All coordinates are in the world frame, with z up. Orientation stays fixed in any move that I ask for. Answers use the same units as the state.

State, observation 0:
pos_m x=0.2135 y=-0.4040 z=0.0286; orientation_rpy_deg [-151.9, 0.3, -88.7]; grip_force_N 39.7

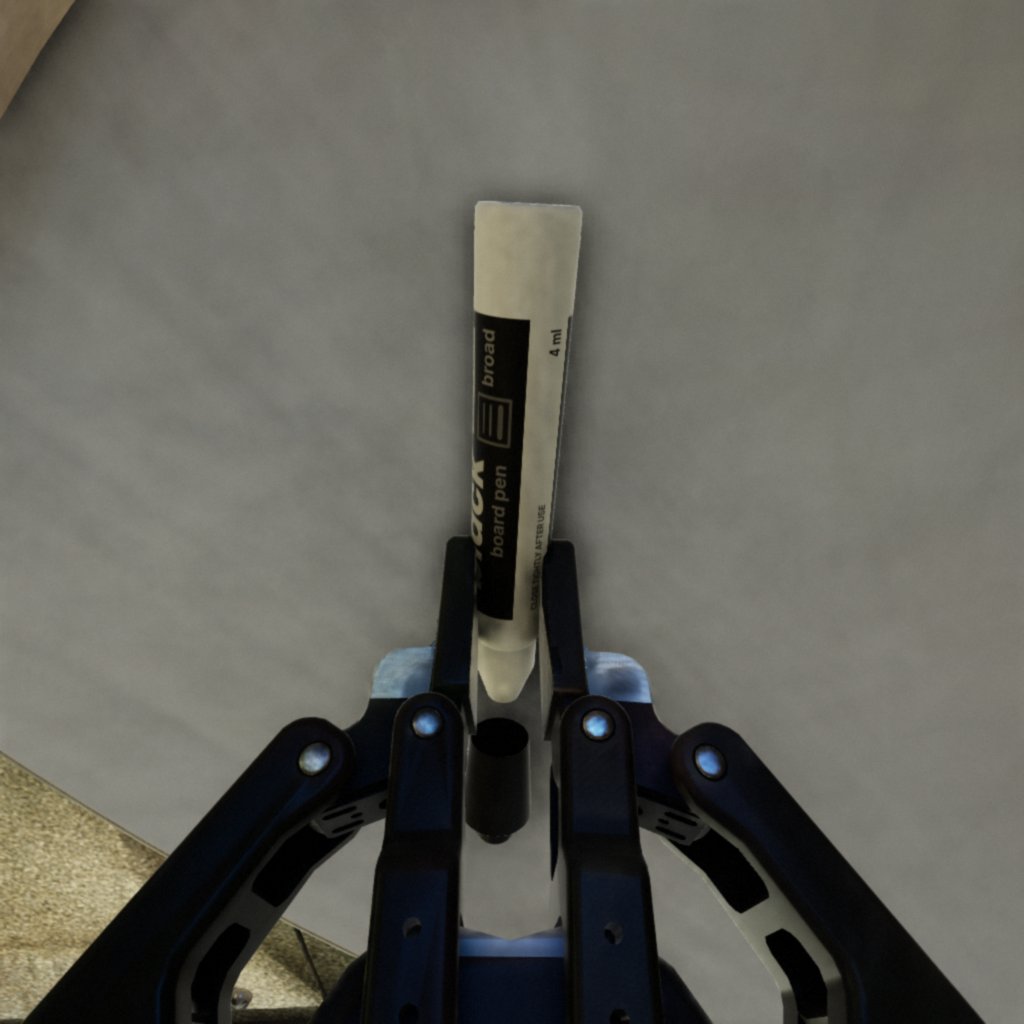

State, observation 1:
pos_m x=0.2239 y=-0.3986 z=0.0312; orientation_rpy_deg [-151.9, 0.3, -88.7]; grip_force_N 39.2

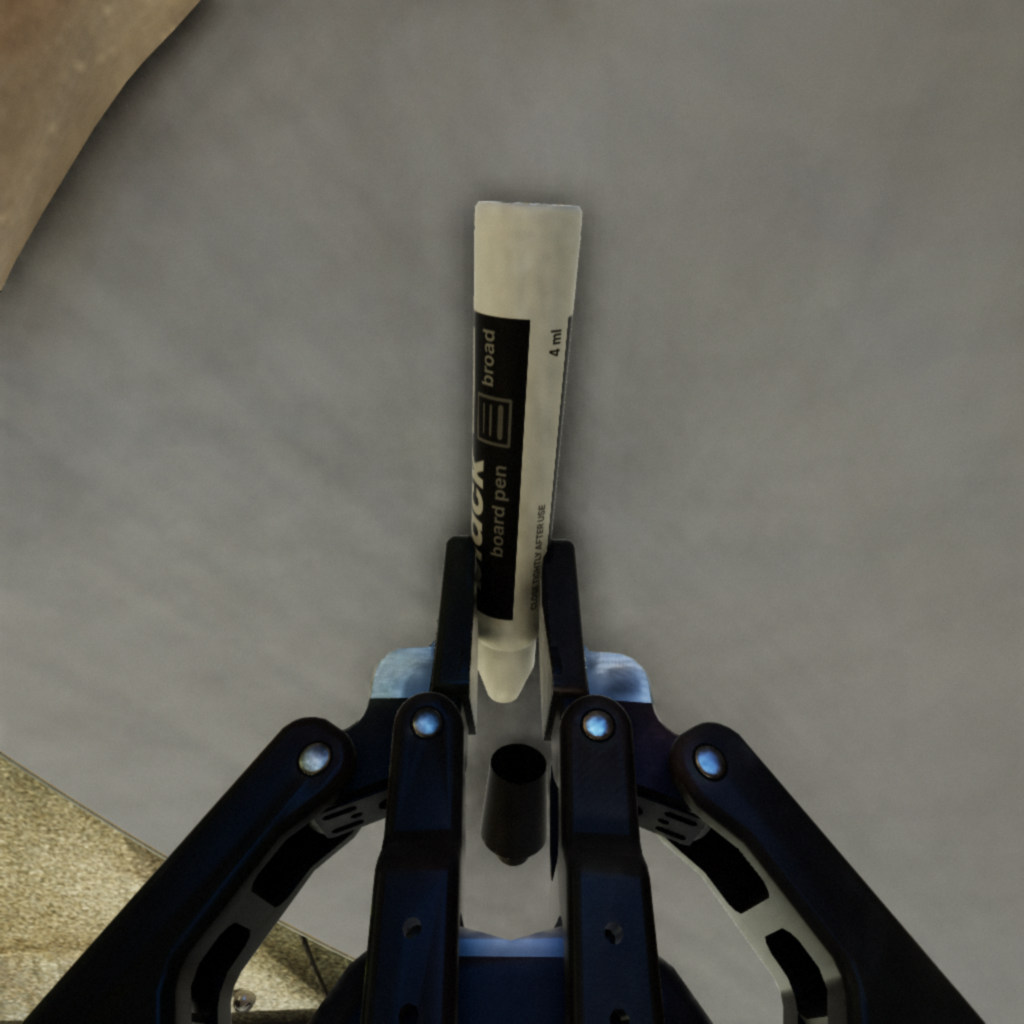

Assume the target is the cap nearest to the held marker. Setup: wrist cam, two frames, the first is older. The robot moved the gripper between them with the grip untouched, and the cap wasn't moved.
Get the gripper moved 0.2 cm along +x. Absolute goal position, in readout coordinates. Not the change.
x=0.2259 y=-0.3986 z=0.0312
